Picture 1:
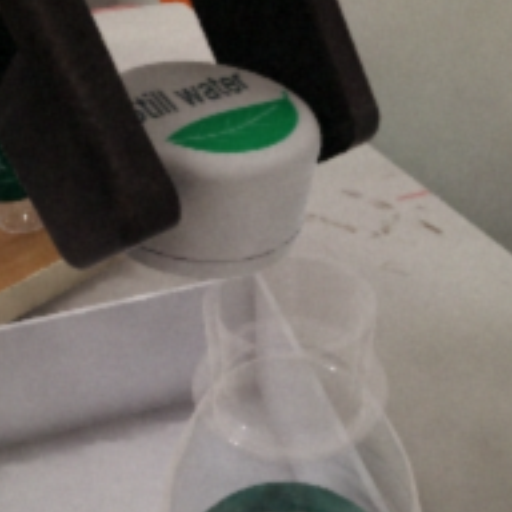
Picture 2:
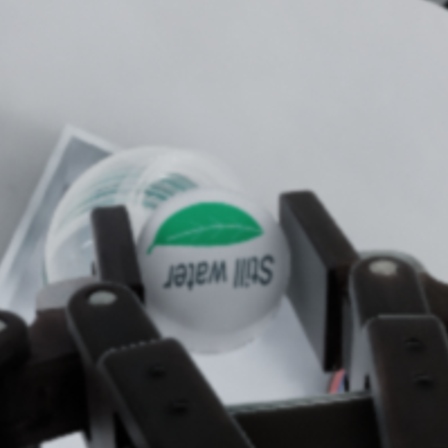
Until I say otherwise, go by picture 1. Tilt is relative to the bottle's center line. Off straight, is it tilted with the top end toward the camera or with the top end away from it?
Top toward
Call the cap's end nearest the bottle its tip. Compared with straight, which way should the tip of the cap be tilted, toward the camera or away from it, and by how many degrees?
Toward the camera, 7°
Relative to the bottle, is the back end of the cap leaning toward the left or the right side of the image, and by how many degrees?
Toward the right side, 11 degrees
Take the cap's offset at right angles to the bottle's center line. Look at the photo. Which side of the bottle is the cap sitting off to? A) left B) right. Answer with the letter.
A
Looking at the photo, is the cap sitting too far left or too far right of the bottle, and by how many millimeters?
Too far left, 12.8 mm
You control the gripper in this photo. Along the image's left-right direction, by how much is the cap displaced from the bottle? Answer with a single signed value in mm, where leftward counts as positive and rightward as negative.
+12.8 mm
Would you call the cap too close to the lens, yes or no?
No
